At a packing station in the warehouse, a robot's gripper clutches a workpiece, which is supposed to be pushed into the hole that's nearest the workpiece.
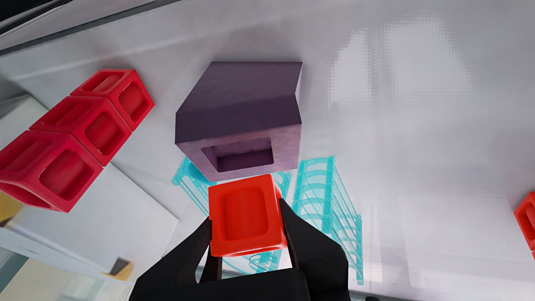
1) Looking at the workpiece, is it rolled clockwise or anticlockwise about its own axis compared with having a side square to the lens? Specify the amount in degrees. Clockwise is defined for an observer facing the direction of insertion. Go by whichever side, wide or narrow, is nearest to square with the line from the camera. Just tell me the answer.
14° anticlockwise
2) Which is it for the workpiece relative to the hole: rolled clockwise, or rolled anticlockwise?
anticlockwise
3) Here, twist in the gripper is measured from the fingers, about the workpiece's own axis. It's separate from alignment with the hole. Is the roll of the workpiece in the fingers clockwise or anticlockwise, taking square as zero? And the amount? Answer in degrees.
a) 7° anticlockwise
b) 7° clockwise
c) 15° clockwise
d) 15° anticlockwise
a
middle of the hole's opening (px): (241, 156)
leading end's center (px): (247, 187)
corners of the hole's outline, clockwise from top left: (199, 148), (270, 136), (274, 163), (218, 172)
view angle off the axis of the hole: 65°
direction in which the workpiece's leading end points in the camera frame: [-0.15, -0.89, 0.43]
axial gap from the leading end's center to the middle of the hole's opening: 24.7 mm
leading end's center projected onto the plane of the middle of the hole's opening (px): (244, 157)
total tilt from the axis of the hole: 1°
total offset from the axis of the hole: 3.2 mm
